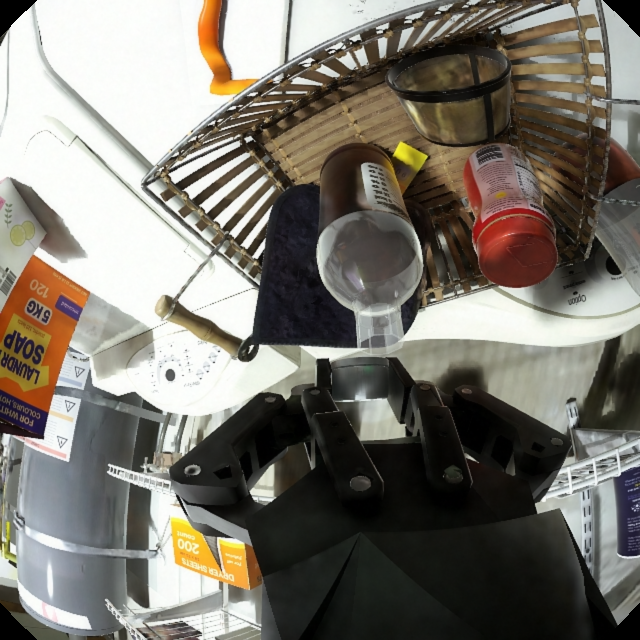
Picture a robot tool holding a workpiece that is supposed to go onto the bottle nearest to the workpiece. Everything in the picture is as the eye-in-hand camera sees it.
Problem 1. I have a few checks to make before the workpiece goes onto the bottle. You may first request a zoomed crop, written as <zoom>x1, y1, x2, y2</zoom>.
<zoom>290, 270, 430, 410</zoom>
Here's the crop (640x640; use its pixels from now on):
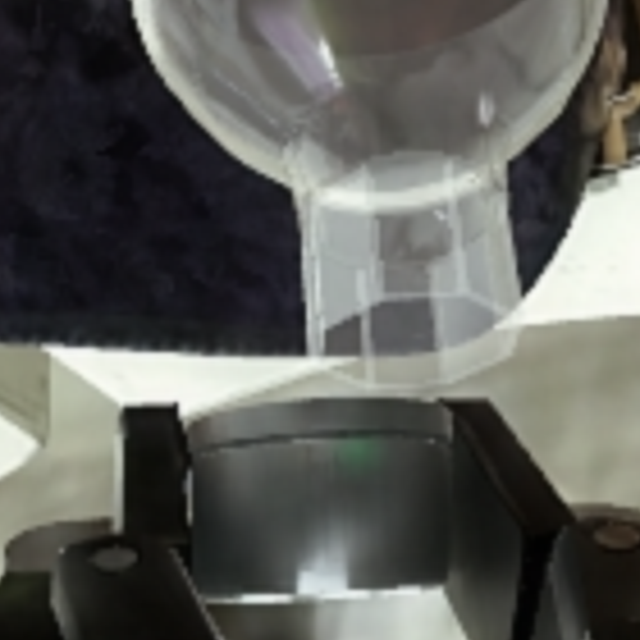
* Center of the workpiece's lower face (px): (318, 420)
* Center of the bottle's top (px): (415, 344)
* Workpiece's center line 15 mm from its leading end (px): (324, 547)
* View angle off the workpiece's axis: 81°
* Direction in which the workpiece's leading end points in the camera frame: [-0.03, -0.95, 0.30]
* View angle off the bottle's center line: 63°
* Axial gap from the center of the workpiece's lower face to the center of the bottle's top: 7.4 mm
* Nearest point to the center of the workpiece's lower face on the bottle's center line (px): (421, 401)
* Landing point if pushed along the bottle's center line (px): (314, 363)
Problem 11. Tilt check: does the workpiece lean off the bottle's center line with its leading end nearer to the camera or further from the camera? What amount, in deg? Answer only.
15° nearer
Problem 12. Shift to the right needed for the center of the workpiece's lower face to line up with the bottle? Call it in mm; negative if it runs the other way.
12.1
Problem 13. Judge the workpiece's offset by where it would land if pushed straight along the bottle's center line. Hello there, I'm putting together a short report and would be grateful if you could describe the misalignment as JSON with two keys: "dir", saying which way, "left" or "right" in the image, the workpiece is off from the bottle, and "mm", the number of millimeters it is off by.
{"dir": "left", "mm": 12.1}
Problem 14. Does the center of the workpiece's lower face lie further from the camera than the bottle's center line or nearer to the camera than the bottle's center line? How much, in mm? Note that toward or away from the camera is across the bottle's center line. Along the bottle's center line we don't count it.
2.9 mm further
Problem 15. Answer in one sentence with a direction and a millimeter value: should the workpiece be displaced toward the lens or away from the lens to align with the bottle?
It should be displaced 2.9 mm toward the lens.
